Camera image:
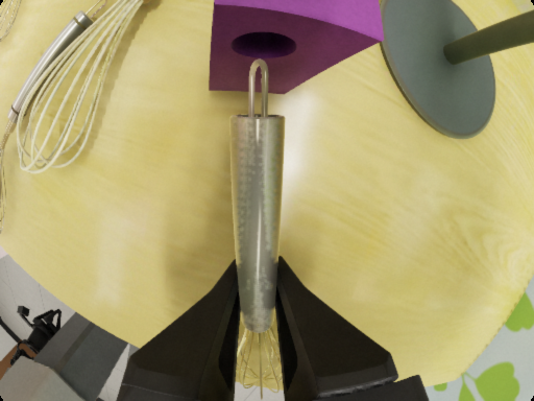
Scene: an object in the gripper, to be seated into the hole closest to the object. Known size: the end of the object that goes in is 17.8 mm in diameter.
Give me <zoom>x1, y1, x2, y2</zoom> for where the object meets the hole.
<zoom>100, 0, 370, 270</zoom>
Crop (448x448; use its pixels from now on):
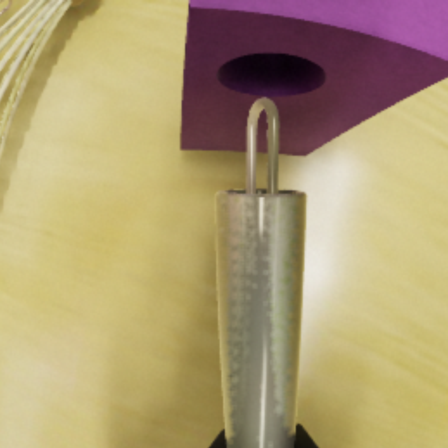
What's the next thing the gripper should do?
Tilt the object's back end 11.4° closer to the camera, pivoting on its leading end. Shift the object 2 mm right. Then push it straight in.
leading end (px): (262, 97)
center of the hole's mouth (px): (271, 77)
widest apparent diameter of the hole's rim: 109 px
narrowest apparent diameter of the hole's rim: 44 px
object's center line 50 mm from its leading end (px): (260, 338)
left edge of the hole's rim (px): (216, 77)
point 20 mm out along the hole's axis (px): (268, 174)
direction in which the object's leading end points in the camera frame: [0.02, -0.91, -0.42]
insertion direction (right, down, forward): [0.02, -0.97, -0.23]
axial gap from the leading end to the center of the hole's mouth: 5 mm
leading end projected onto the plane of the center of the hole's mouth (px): (263, 76)
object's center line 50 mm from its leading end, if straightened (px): (256, 356)
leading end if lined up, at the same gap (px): (270, 98)
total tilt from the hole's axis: 11.4°
